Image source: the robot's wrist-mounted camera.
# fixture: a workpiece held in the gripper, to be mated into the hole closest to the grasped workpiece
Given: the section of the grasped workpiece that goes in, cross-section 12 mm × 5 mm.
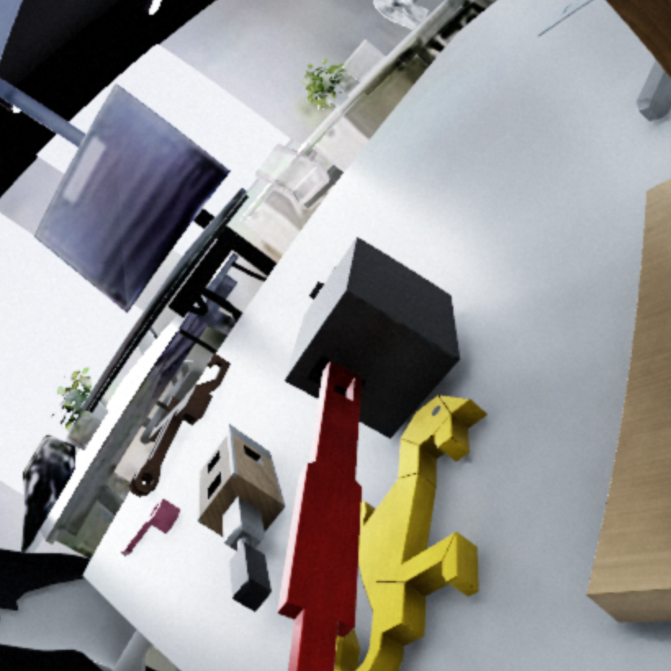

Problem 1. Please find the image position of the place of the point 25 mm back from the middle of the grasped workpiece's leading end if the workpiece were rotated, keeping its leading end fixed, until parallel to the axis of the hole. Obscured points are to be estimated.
(335, 412)
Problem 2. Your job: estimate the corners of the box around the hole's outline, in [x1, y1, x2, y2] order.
[306, 355, 366, 402]
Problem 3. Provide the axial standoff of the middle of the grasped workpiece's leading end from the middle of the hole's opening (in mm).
2.0
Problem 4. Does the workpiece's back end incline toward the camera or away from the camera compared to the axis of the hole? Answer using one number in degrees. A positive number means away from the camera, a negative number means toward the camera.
-2
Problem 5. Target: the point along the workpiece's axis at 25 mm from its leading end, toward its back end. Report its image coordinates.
(338, 410)
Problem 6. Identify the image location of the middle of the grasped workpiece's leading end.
(343, 368)
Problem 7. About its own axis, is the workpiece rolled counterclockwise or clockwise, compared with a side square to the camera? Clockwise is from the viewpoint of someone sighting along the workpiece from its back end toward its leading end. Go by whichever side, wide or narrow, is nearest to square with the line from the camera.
Clockwise
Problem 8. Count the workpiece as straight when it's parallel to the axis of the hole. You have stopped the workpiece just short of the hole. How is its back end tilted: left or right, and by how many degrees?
Right, 2°
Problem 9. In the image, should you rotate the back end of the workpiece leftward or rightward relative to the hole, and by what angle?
Leftward, 2°
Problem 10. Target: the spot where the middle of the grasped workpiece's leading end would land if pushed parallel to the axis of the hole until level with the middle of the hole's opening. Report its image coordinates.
(343, 365)
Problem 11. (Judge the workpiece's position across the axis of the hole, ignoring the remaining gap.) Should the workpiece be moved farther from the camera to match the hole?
Yes
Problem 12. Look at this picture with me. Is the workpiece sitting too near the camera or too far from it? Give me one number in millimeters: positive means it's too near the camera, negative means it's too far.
+5.9 mm
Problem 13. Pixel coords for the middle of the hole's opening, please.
(336, 379)
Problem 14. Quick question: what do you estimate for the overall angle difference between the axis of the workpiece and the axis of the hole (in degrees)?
2
